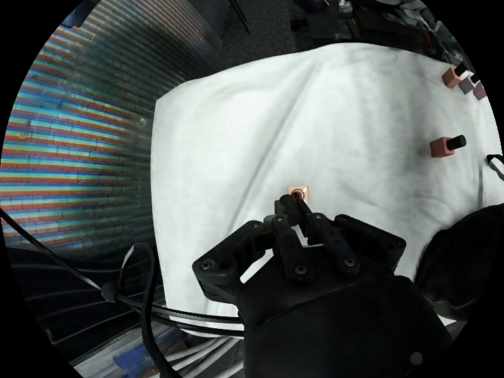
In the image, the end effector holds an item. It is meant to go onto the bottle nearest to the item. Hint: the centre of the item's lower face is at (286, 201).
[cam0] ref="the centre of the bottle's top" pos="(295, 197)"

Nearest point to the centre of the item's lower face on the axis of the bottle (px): (294, 197)
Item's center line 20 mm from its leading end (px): (289, 210)
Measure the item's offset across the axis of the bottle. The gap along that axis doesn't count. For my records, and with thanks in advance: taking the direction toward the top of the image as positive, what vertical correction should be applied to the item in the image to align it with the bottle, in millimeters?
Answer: +4.0 mm
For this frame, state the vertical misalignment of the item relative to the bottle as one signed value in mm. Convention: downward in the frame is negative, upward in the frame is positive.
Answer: -4.0 mm
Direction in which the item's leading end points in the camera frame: [0.01, -0.39, 0.92]
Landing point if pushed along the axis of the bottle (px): (288, 200)
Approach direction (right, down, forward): [0.34, 0.00, 0.94]
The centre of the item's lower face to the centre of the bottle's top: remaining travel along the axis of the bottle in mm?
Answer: Can't tell exactly from nearly end-on: about 0 to 16 mm. A look from the side would help.
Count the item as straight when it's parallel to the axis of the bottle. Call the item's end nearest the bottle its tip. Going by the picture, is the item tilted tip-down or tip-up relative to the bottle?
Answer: tip-up
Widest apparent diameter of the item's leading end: 16 px
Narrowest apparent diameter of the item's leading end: 14 px
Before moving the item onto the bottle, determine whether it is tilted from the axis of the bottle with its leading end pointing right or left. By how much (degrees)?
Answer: Left, 17°
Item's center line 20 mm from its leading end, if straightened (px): (283, 202)
